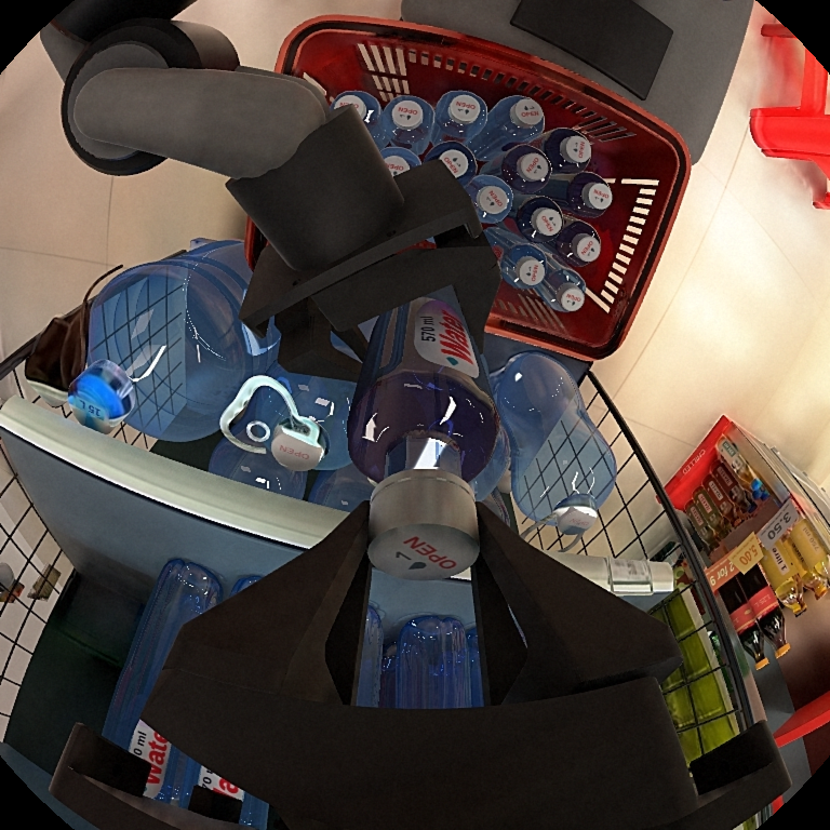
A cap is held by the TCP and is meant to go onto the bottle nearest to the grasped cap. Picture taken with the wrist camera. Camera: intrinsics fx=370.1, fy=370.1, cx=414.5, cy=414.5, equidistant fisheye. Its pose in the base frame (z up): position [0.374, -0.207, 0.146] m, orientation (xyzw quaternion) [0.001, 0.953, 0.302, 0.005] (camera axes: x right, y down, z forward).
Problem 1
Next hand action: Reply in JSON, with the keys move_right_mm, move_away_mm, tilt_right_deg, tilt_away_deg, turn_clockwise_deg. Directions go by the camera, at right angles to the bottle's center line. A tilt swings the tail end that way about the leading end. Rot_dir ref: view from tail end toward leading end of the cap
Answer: {"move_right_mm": 0.2, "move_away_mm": 2.0, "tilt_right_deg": 0, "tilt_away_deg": -2, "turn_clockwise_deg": 0}

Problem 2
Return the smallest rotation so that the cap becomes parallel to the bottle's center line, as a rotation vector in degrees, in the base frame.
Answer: [2, 0, 0]

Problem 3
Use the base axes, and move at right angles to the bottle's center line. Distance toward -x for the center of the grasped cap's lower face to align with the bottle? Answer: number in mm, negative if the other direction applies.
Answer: 0

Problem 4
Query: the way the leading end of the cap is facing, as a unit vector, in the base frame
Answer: [0.01, -0.03, -1.00]

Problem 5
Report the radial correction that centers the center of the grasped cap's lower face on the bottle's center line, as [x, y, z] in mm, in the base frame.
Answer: [-0.2, 2.0, 0.0]

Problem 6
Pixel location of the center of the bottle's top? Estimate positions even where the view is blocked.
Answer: x=423, y=495

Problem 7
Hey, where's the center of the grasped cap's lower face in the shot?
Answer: x=422, y=503

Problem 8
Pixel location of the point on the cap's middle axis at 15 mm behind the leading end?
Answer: x=423, y=544

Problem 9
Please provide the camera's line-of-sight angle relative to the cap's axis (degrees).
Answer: 50 deg

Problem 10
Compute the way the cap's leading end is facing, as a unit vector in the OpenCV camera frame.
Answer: [0.00, -0.60, 0.80]

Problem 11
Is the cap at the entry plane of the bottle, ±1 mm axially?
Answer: no

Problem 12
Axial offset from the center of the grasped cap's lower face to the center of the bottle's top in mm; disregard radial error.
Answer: 5 mm

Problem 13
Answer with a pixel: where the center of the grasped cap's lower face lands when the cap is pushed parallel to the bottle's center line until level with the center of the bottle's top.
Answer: x=422, y=491
